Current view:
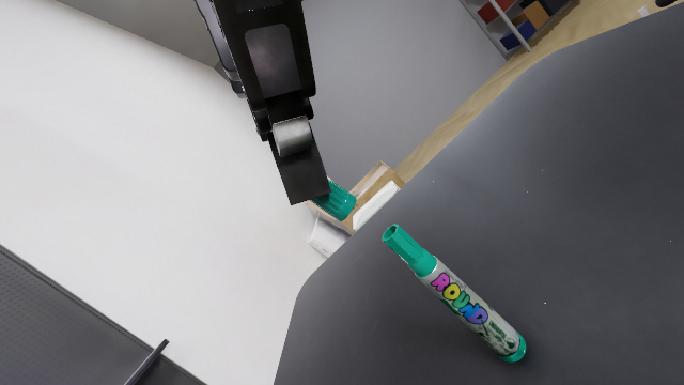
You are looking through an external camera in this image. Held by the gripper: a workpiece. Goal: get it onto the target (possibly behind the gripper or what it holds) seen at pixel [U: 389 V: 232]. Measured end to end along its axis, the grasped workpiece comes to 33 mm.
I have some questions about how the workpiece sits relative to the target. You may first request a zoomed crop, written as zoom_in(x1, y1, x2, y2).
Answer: zoom_in(290, 180, 400, 290)
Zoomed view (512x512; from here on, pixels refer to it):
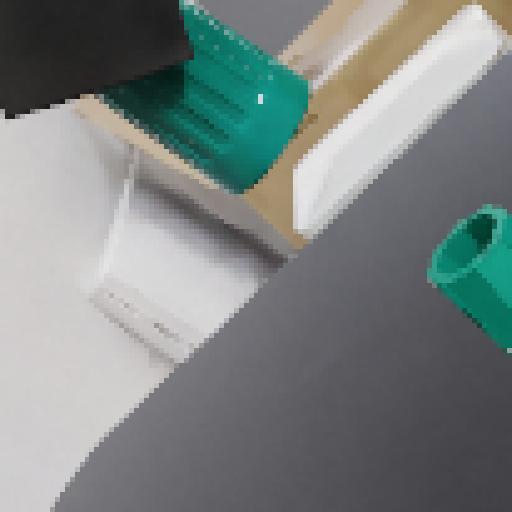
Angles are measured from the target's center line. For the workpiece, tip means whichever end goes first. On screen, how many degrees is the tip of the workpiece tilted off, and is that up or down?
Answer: 8°, up
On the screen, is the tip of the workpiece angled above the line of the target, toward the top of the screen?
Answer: Yes
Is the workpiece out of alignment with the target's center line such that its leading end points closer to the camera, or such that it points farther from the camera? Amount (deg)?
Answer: farther, 3°
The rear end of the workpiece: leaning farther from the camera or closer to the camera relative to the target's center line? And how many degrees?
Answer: closer, 3°
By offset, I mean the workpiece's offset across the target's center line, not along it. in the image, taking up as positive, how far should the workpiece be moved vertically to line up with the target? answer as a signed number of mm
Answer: +6.8 mm
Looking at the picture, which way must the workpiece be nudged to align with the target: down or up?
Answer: Up
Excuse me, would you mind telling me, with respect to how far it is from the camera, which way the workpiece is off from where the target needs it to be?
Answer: Too far from the camera
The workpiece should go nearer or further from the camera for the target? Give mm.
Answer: Nearer, 5.8 mm.
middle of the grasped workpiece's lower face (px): x=270, y=136
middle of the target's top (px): x=465, y=245
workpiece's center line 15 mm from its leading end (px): x=172, y=69
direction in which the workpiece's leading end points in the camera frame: [0.80, 0.56, 0.22]
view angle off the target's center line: 66°
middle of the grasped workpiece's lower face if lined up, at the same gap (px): x=316, y=103
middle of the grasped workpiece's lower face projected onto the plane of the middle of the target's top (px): x=415, y=271
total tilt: 9°
